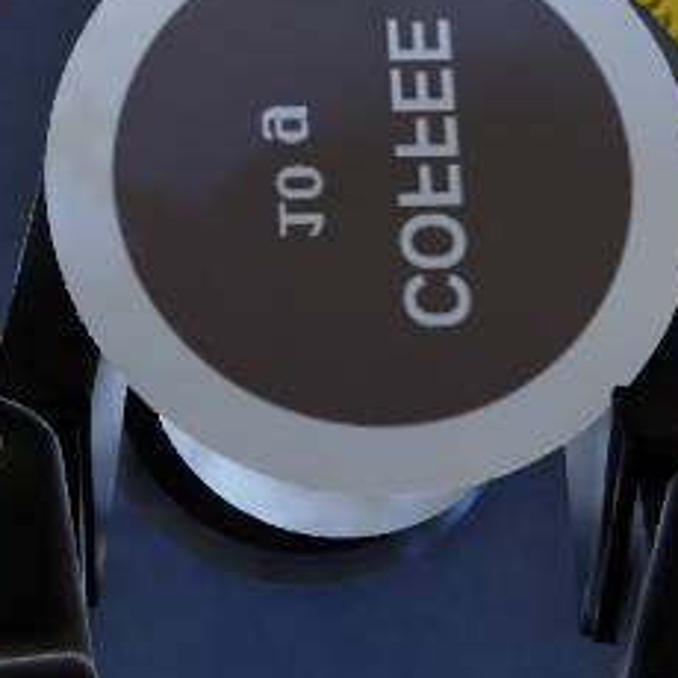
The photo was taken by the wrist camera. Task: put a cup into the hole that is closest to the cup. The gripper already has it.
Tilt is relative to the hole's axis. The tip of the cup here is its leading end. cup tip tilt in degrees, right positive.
-3
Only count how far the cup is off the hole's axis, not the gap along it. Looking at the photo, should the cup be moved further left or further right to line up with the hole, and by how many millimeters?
Further left, 4 mm
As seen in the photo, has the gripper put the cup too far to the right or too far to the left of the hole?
It has put it too far to the right.
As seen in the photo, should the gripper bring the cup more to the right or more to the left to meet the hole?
It should bring it more to the left.
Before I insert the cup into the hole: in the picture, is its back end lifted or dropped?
Lifted
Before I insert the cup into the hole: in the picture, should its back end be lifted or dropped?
Dropped
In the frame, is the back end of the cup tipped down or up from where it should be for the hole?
up
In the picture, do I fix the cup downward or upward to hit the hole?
Fix it downward in the picture.
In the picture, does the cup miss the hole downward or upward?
It misses upward in the picture.
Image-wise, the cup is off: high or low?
High
